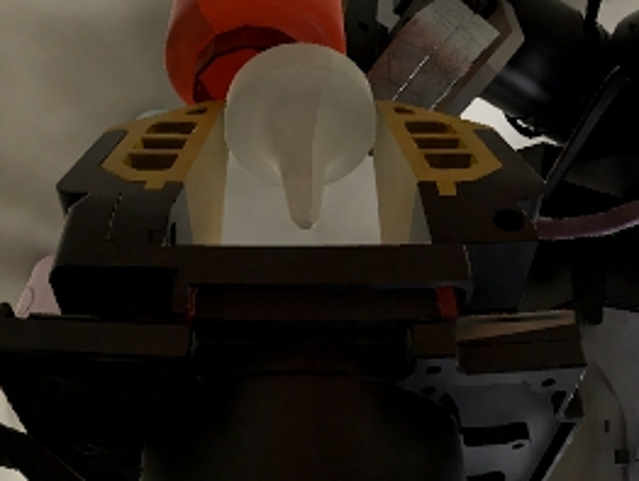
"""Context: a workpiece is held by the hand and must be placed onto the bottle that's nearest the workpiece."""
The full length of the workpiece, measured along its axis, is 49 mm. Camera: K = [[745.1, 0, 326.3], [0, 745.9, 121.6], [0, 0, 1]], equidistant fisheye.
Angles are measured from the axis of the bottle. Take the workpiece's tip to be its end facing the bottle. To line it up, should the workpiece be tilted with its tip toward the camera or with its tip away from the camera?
Tilt it 11° with its tip toward the camera.
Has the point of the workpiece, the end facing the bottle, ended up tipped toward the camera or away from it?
Away from it
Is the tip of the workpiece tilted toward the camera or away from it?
away
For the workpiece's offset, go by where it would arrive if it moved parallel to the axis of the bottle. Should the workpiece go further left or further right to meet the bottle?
left
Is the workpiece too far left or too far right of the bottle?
right
